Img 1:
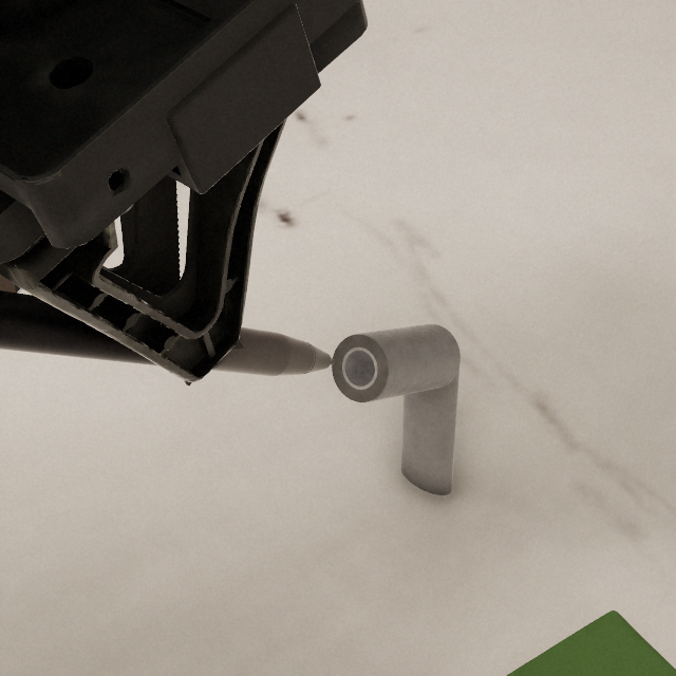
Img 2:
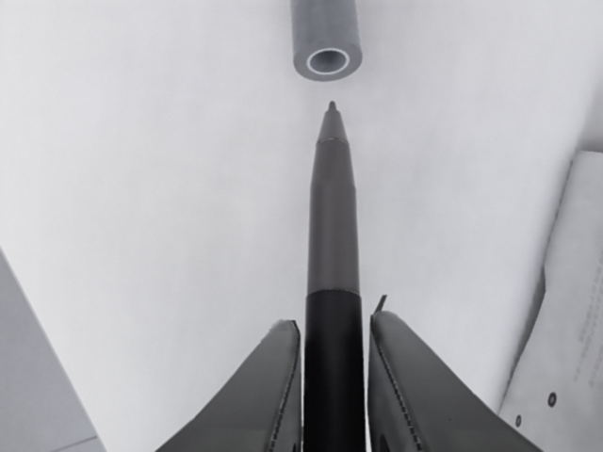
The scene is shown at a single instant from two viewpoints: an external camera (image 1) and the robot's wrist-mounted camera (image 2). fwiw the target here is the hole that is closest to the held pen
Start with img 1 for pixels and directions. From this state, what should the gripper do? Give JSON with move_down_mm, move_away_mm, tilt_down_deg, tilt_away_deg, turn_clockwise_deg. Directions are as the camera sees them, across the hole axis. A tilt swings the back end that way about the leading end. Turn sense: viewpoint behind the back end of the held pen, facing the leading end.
{"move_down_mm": 2.3, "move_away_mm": 1.6, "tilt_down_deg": 9, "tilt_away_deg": 1, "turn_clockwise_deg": 0}
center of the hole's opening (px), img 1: (359, 368)
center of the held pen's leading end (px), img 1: (333, 361)
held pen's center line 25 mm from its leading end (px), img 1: (263, 353)
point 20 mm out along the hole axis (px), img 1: (307, 377)
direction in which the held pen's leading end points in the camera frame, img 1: [0.57, 0.09, 0.82]
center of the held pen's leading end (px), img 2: (332, 101)
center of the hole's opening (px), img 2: (328, 61)
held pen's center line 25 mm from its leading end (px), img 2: (332, 206)
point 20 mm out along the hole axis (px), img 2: (335, 142)
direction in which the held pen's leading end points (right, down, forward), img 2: [0.02, -0.90, 0.43]
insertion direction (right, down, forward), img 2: [-0.06, -0.95, 0.30]
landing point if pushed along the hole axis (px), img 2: (328, 54)
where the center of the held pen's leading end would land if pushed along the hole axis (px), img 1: (363, 357)
